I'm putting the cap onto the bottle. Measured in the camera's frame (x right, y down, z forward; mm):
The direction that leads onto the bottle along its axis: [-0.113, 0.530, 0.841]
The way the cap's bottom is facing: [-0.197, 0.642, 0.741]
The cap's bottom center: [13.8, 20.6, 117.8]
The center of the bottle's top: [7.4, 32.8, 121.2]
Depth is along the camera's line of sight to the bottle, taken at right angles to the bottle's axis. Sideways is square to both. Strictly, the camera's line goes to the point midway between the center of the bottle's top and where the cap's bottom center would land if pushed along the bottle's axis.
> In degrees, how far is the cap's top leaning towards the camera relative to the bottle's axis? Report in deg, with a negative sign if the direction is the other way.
-10
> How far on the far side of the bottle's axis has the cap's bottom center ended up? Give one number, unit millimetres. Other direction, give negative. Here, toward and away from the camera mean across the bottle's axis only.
10.0
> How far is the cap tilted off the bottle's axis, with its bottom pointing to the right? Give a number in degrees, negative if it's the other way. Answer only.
0
